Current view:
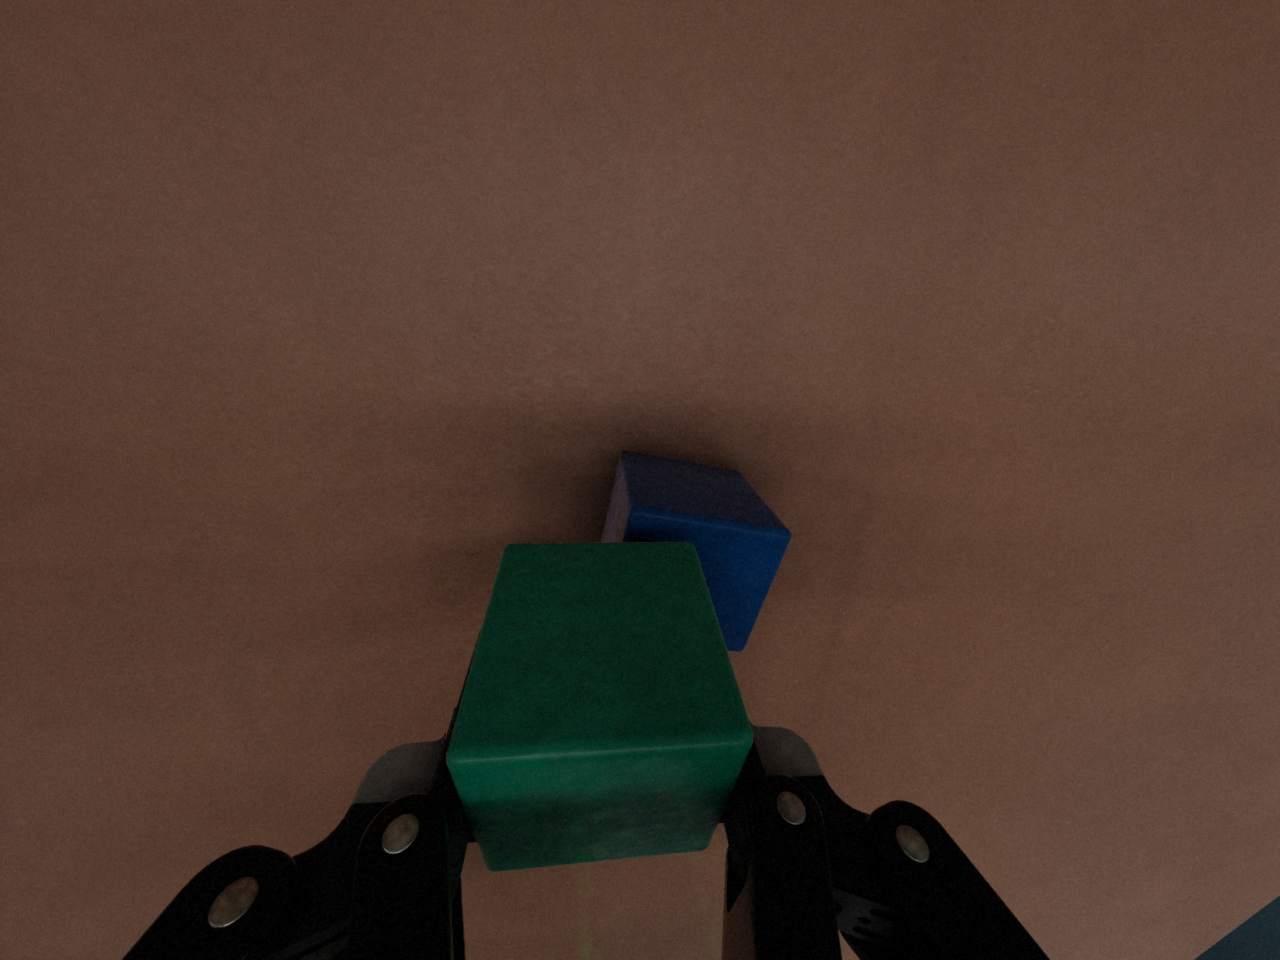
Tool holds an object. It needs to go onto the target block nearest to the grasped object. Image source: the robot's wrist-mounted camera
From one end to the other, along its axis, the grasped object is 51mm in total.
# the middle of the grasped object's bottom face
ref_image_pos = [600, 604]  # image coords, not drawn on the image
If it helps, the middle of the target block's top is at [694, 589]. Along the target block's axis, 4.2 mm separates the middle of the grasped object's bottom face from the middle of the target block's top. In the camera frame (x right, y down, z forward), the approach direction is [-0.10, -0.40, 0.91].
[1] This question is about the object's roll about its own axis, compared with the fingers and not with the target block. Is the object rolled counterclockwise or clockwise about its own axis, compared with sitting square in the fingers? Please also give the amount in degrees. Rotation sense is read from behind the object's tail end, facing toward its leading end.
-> 3° counterclockwise
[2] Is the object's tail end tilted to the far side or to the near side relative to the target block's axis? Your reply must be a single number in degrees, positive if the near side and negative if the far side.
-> -9
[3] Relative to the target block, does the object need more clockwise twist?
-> Yes.
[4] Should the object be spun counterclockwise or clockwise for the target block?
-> Clockwise
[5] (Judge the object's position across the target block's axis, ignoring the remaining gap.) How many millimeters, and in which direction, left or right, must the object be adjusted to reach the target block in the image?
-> 28.5 mm, right
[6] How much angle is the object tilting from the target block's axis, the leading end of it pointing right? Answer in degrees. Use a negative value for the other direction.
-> 1
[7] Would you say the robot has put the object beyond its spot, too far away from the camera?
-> No
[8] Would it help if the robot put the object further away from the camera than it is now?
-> Yes
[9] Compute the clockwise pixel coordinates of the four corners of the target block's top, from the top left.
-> [632, 508], [795, 534], [743, 655], [599, 641]
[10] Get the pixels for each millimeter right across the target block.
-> 3.2
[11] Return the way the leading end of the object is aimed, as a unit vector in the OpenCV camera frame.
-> [-0.09, -0.53, 0.84]
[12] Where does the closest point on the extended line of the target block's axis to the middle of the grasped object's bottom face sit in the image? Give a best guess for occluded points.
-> [697, 598]
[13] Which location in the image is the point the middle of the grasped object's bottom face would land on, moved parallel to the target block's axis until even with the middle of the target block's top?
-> [600, 594]
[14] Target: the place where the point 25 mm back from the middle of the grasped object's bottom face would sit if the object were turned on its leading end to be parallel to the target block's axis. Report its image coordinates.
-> [601, 676]
